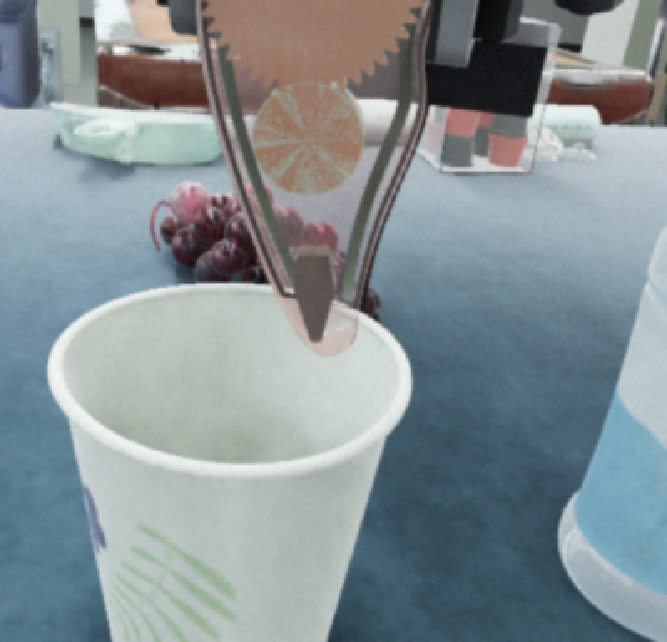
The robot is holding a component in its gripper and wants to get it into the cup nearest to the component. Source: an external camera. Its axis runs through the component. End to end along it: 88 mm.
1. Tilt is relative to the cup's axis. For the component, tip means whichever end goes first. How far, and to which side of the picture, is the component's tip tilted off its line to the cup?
6° to the right

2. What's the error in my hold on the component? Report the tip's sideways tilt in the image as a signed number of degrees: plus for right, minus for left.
6°

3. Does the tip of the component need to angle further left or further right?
Further left

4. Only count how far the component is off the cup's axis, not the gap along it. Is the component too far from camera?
No

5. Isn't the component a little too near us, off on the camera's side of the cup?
Yes

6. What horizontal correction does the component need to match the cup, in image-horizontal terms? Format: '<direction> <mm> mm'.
left 18.1 mm
